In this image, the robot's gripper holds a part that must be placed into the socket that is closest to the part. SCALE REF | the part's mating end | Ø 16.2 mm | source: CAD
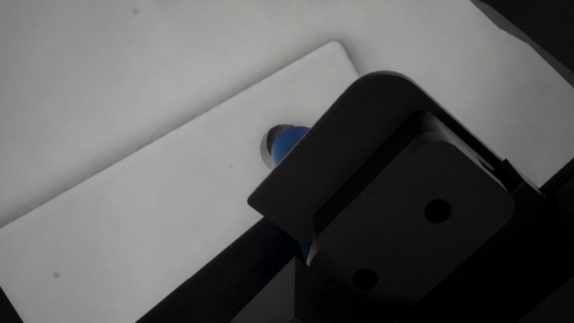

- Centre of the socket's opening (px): (285, 149)
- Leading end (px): (296, 148)
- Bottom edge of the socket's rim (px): (285, 174)
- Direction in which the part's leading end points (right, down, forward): [-0.19, -0.51, 0.84]
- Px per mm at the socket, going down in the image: 3.0
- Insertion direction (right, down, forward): [0.11, -0.20, 0.97]
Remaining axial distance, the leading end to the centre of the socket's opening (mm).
Can't tell exactly when looking along the axis: probably 2 to 23 mm. A look from the side would settle it.
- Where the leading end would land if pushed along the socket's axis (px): (300, 142)
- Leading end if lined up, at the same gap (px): (281, 156)
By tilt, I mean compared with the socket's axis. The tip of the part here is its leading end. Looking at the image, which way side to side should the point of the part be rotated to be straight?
Right
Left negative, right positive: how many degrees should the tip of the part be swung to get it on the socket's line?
17°
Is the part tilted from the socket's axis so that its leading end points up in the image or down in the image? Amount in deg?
20° up
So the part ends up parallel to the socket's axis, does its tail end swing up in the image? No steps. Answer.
Yes
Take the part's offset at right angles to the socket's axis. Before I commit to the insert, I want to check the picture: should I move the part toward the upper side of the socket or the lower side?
Move it toward the lower side in the picture.
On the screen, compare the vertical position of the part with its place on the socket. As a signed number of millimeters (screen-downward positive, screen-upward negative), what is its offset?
-2.7 mm
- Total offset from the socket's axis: 5.5 mm
